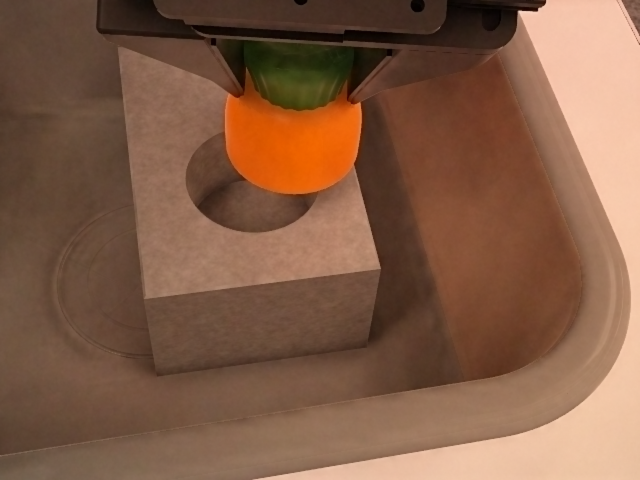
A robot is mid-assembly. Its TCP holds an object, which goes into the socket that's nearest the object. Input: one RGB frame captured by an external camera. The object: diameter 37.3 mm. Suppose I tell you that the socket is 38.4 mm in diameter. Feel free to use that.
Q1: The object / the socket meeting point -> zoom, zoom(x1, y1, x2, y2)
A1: zoom(90, 0, 470, 380)
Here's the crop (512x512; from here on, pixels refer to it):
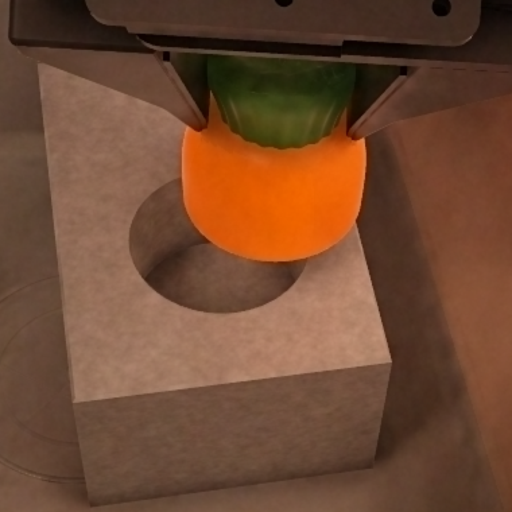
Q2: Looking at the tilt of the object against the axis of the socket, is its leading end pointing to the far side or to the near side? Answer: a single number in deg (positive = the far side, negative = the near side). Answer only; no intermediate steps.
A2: -5.4
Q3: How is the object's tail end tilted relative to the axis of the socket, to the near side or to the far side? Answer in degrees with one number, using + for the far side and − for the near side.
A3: 5.4
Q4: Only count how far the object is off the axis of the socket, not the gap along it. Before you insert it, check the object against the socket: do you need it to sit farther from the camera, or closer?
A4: Closer
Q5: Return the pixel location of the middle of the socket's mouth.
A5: [219, 239]
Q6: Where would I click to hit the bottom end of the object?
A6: [272, 197]
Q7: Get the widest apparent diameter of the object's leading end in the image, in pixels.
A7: 177 px
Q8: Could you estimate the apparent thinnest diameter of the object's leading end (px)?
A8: 124 px
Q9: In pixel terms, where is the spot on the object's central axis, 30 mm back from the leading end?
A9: [276, 86]
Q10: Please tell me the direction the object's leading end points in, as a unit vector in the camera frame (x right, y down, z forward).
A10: [-0.05, 0.64, 0.76]
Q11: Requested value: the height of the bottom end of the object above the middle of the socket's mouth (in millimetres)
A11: 8.4 mm
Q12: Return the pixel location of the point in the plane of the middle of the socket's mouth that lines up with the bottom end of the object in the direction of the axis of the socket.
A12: [271, 223]
